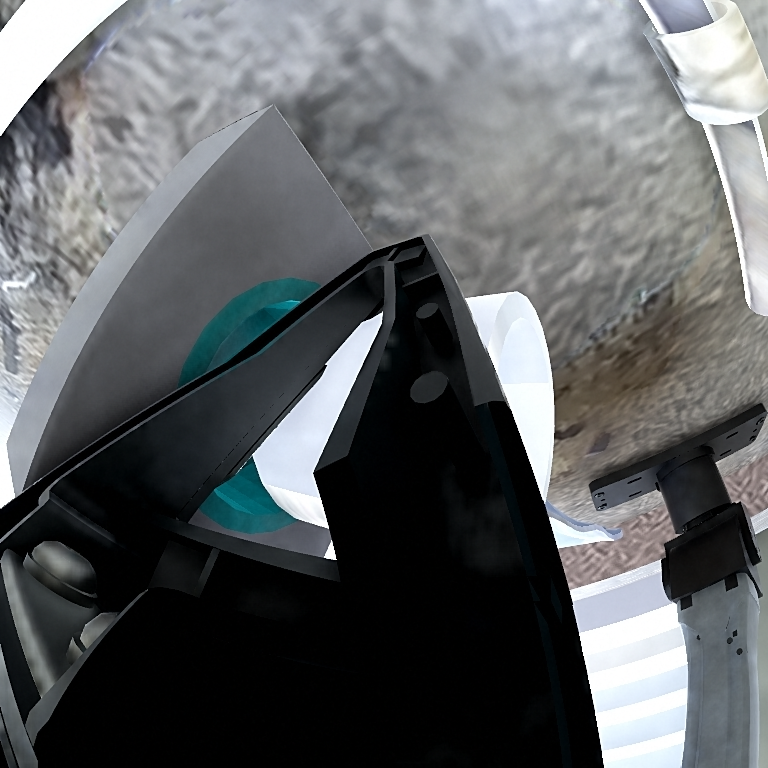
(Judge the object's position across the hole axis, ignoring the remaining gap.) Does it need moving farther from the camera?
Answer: No.

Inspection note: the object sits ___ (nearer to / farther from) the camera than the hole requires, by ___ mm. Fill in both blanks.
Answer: Farther from, 8.4 mm

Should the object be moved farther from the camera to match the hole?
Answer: No

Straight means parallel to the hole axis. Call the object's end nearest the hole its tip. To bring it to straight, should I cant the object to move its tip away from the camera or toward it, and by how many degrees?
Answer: Tip toward the camera, 7°

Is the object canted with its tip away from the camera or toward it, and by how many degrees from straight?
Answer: Tip away from the camera, 7°

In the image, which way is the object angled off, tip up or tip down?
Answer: Tip down
